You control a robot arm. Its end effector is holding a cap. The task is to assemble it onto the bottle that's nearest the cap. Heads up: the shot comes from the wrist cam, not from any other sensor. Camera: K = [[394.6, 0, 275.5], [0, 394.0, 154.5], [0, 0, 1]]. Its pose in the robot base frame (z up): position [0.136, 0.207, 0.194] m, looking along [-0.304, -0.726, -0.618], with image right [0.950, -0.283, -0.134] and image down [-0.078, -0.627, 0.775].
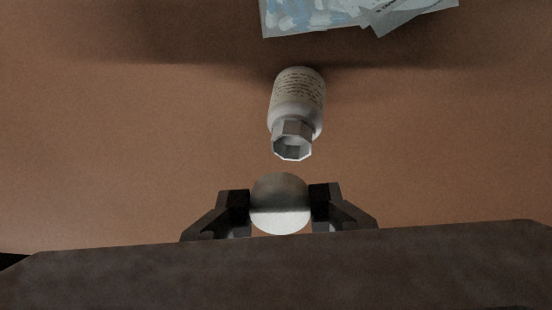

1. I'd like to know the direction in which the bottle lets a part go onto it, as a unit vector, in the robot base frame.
[0.00, 0.00, -1.00]
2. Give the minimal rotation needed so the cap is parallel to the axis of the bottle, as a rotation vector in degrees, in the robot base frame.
[13, -10, 0]
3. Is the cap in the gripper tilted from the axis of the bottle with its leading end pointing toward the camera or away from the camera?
Away
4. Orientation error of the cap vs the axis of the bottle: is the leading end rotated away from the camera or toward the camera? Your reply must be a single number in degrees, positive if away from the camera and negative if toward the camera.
16
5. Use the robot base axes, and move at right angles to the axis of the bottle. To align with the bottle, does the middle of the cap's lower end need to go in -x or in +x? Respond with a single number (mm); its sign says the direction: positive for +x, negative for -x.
0.9
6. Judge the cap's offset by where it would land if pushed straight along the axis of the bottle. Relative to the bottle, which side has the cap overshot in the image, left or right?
Left
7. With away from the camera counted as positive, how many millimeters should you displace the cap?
2.8 mm
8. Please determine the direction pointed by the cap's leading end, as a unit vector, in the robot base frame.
[-0.17, -0.23, -0.96]
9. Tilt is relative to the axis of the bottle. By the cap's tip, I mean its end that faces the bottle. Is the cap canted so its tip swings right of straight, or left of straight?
Left
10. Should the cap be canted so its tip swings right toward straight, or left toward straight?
Right
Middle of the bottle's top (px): (291, 148)
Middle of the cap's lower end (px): (280, 194)
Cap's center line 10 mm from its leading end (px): (279, 208)
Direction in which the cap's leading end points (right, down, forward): [0.03, -0.59, 0.81]
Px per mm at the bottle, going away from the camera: 1.1
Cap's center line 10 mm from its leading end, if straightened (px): (277, 211)
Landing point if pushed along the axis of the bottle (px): (288, 144)
